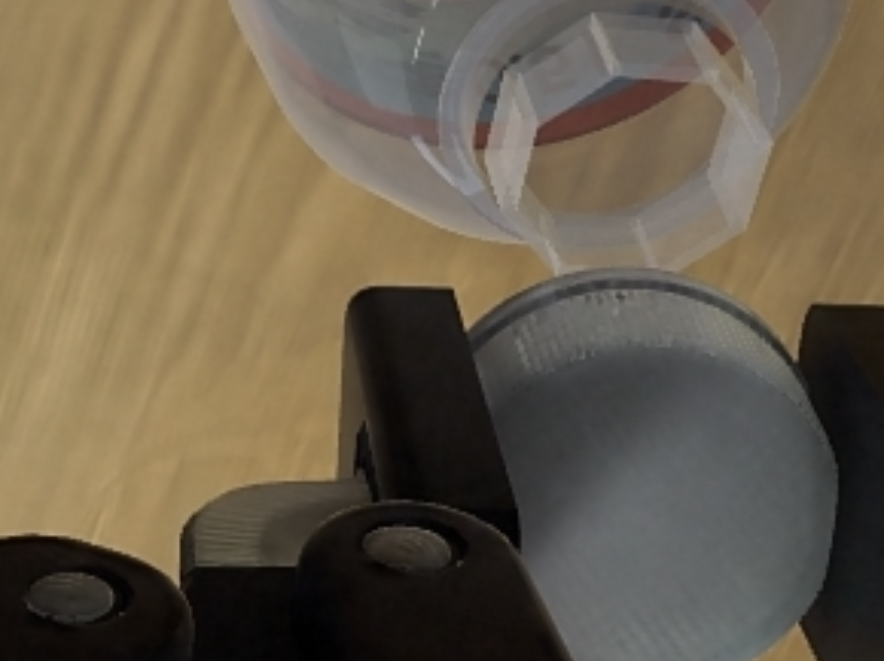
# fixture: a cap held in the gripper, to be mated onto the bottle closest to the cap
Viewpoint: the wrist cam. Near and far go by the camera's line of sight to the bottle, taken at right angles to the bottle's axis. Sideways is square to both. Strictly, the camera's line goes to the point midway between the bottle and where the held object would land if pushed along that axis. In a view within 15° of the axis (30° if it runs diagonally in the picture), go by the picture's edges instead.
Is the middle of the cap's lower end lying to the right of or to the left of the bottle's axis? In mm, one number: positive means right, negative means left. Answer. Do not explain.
-9.3
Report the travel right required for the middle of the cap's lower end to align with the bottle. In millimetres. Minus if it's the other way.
+9.3
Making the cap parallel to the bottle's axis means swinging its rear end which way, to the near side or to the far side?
far side
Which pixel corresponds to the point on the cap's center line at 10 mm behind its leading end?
(635, 513)
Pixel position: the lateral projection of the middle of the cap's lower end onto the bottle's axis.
(747, 444)
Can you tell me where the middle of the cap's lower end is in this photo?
(611, 450)
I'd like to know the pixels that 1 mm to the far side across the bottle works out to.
9.5
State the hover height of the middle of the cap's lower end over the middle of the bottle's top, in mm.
36.2 mm
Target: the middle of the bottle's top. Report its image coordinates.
(636, 176)
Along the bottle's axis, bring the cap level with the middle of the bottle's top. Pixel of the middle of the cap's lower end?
(520, 180)
